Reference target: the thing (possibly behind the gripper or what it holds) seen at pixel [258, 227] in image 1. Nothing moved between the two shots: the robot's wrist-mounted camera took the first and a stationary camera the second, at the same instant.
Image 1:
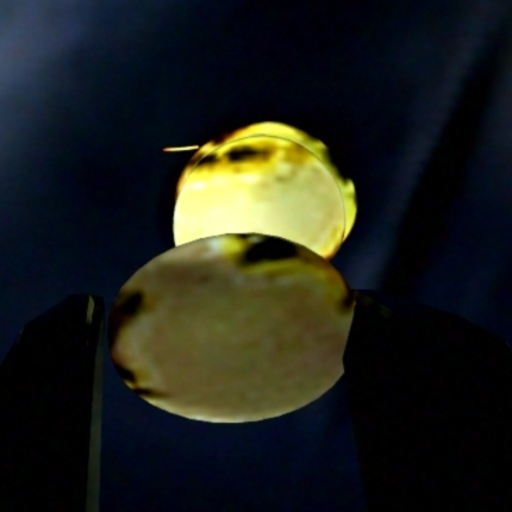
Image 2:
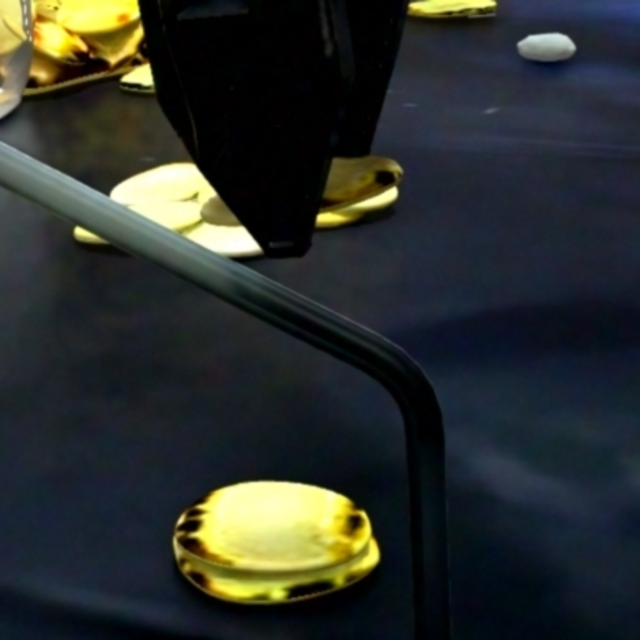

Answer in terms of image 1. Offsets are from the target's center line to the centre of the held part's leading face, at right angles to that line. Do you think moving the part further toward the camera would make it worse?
Yes
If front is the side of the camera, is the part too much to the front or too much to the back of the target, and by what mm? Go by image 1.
Too much to the front, 5.7 mm.
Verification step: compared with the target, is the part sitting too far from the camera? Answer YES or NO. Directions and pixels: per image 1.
NO
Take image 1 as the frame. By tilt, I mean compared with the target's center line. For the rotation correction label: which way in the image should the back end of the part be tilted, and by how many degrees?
Right, 2°
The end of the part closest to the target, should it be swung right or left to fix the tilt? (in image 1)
It should be swung left.
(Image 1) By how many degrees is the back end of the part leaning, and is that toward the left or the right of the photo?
2°, toward the left.
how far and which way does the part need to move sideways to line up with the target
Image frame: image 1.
5.3 mm right
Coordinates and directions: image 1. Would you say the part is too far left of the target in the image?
Yes
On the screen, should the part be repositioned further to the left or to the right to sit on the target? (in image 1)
It should be repositioned further to the right.
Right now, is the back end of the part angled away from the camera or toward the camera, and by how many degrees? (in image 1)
Away from the camera, 12 degrees
